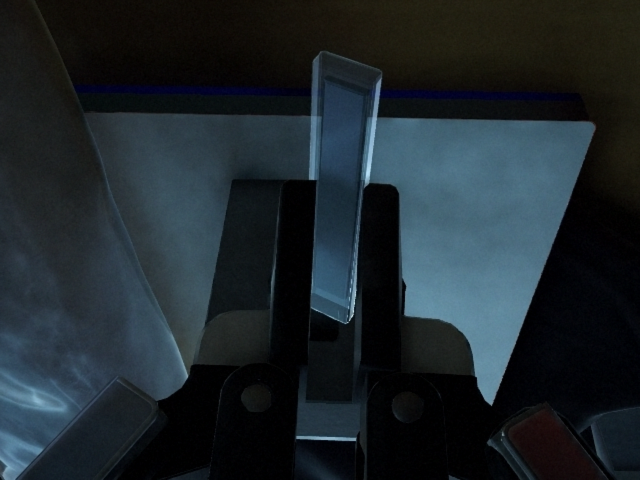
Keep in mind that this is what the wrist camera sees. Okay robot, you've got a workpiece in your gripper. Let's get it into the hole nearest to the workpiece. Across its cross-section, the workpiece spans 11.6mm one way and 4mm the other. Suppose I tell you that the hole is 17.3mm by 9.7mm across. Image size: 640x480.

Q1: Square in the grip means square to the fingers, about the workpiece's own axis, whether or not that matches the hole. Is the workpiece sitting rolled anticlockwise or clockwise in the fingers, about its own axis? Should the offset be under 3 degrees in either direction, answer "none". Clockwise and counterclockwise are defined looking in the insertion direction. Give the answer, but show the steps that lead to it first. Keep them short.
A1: Across its leading end, its midline runs from [307, 300] to [350, 320]
Square in the fingers, that would run from [304, 308] to [353, 311]
So it's rolled about 26° clockwise
Answer: clockwise
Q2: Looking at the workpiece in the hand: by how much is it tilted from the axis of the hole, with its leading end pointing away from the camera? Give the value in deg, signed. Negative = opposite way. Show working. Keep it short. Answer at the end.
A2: If it were straight, the workpiece would be seen about 34° from end-on
It's seen about 35° from end-on
Its rear end leans 35 - 34 = 1° further from the camera, so its leading end points nearer to the camera
Answer: -1
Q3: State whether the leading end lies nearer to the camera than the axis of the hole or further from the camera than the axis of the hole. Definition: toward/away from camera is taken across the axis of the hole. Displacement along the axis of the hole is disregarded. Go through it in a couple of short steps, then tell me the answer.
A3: Leading end at [328, 310], hole at [303, 323]
Gap along the axis ≈ 6.3 mm
Pushed straight in, it lands at [329, 324]
Its miss has a component of 3.3 px nearer to the camera
Scale that way ≈ 3.46 px/mm
Offset = 3.3 / 3.46 = 1.0 mm
Answer: nearer
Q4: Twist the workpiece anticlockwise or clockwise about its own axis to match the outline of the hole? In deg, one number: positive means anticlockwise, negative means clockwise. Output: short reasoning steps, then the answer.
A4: Across its leading end, its midline runs from [307, 300] to [350, 320]
Matched to the hole, that would run from [304, 308] to [353, 311]
So it's rolled about 25° clockwise
Answer: 25
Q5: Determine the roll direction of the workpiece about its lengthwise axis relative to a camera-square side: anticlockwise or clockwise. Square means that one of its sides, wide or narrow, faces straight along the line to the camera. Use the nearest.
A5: clockwise
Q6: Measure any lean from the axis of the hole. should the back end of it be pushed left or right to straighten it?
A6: left
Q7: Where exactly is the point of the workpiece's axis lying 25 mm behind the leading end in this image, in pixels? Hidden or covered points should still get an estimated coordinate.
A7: [334, 241]
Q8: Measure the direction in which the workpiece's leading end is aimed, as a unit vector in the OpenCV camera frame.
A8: [-0.03, 0.65, 0.76]
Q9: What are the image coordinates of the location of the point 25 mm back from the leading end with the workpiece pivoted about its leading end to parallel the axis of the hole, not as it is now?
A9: [324, 243]
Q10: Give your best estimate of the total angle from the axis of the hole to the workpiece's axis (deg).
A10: 5
